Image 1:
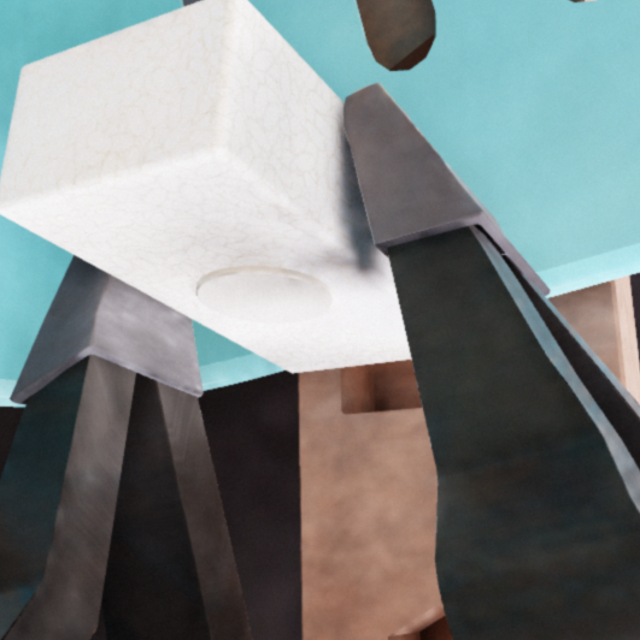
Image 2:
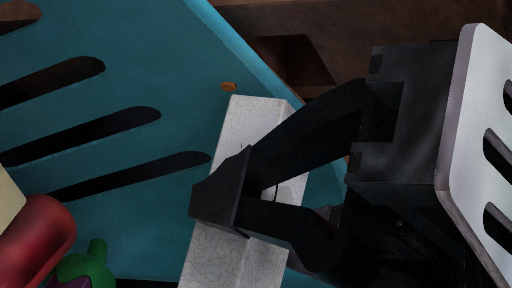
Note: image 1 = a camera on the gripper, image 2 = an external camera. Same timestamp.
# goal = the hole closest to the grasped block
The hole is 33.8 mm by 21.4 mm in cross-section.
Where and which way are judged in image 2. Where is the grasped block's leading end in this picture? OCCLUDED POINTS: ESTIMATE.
x=276, y=114
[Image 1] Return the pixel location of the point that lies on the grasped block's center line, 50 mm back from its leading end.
x=204, y=175
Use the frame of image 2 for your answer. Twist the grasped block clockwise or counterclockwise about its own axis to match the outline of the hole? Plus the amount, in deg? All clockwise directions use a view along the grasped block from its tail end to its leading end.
Counterclockwise, 2°
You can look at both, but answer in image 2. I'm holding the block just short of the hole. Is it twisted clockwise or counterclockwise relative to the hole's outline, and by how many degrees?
Clockwise, 2 degrees.
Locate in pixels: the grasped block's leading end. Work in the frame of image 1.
x=378, y=306
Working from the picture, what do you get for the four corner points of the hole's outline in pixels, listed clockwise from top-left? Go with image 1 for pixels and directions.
x=338, y=307, x=510, y=283, x=519, y=399, x=341, y=414
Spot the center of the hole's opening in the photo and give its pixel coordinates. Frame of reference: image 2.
x=294, y=61
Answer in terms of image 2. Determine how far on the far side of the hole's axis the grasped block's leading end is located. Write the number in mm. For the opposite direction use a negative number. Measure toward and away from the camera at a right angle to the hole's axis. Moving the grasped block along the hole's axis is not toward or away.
3.0
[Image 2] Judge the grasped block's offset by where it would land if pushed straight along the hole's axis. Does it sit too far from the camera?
Yes.
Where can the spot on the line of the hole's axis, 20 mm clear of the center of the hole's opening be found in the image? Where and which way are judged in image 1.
x=388, y=326
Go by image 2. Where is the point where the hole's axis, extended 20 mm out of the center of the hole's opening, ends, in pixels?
x=283, y=111
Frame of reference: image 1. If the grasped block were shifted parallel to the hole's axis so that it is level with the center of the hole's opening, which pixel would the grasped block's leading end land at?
x=414, y=333
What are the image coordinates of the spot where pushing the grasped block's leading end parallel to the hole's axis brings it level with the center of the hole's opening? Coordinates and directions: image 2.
x=286, y=64
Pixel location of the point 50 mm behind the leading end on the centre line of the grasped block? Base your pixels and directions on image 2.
x=239, y=253
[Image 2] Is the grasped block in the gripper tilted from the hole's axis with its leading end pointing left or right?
Right
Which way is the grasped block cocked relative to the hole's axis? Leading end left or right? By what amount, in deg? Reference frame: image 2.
Right, 3°
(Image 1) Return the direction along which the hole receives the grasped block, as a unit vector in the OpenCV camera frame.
[0.41, 0.24, 0.88]
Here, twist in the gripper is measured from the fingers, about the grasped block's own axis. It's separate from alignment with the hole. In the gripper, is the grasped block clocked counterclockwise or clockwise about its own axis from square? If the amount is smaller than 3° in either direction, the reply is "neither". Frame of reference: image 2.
Clockwise
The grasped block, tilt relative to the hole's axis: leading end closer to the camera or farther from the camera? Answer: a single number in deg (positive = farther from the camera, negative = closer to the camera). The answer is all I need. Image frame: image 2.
-9
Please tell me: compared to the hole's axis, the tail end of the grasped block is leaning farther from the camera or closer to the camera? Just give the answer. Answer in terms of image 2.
Farther
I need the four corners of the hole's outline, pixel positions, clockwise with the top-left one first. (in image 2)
x=248, y=37, x=306, y=33, x=337, y=85, x=283, y=87
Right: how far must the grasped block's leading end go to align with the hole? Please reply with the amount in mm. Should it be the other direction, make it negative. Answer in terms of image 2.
2.4
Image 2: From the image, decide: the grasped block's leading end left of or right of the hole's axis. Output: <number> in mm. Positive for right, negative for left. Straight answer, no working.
-2.4
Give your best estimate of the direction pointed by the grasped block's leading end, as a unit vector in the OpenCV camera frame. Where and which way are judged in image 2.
[0.25, -0.93, 0.28]
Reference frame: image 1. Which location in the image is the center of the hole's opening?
x=424, y=350
